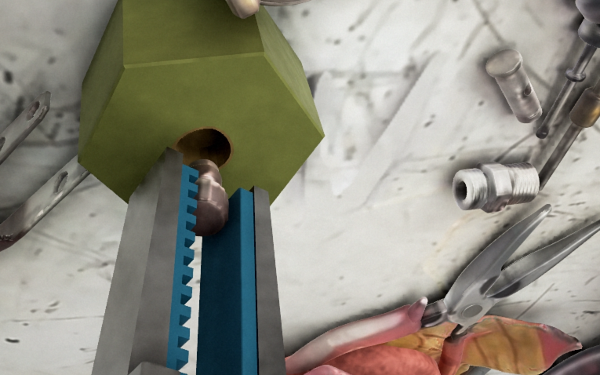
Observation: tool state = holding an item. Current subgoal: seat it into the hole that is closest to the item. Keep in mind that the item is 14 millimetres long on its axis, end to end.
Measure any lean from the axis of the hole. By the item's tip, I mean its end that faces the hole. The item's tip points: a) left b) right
b

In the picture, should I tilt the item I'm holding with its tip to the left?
Yes

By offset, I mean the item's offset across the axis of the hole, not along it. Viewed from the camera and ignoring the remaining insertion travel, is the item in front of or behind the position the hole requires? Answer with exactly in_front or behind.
in_front
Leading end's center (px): x=202, y=170
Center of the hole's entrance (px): x=203, y=150
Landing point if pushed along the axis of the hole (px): x=199, y=144
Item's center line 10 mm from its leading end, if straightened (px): x=207, y=204
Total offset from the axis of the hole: 2.0 mm
